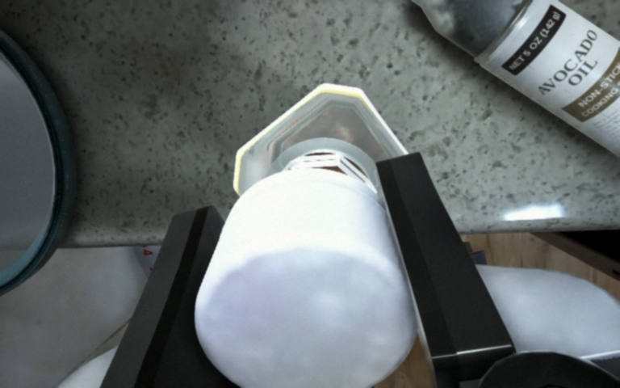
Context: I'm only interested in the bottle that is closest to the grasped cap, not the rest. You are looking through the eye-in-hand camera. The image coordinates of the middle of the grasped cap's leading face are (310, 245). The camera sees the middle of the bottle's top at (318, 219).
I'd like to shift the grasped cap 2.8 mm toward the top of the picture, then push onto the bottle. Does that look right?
No. Tilt the grasped cap's back end 3° left and 14° toward the top of the picture, pivoting on its leading end. Then make that move, and slide it straight on.
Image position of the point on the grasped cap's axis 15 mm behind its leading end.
(307, 298)
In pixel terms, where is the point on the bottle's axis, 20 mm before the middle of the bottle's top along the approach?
(310, 249)
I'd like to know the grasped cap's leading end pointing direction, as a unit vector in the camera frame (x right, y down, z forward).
[0.03, -0.40, 0.91]
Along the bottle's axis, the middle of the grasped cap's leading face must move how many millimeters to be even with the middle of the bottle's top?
Can't tell exactly when looking along the axis: about 3 to 14 mm. A look from the side would help.
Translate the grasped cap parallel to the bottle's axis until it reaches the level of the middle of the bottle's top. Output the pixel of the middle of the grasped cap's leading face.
(314, 232)
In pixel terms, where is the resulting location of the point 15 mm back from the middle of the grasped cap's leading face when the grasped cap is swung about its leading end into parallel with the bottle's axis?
(301, 276)
